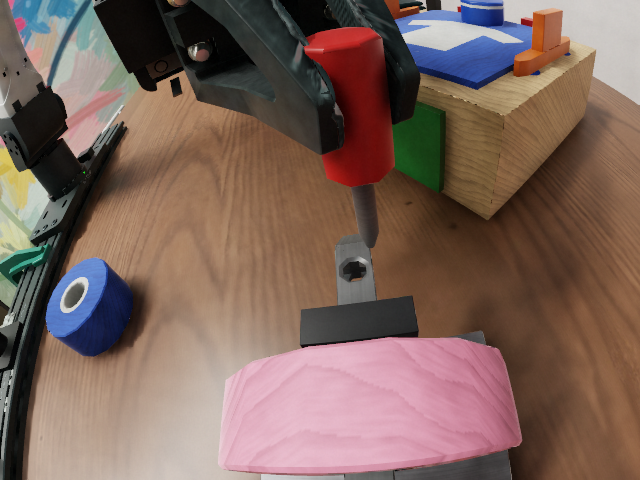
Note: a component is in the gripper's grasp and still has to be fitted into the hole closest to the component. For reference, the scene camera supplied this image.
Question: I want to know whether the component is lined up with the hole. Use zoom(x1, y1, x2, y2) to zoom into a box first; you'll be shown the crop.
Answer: zoom(310, 140, 460, 290)
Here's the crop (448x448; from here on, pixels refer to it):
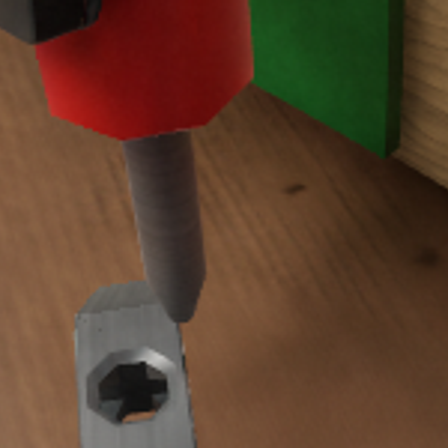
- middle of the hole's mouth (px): (131, 385)
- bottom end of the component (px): (181, 315)
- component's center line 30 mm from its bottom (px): (142, 49)
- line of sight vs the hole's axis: 36.4°
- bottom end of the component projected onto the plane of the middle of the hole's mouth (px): (187, 356)
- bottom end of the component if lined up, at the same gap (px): (122, 345)
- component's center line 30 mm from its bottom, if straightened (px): (136, 53)
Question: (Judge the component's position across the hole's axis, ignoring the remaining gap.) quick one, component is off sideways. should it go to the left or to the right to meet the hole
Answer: to the left
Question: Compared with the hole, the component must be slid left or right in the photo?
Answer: Left
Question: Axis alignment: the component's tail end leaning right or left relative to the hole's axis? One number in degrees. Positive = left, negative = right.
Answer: -1.0
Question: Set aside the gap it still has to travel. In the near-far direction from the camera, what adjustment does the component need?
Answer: Move it nearer the camera.
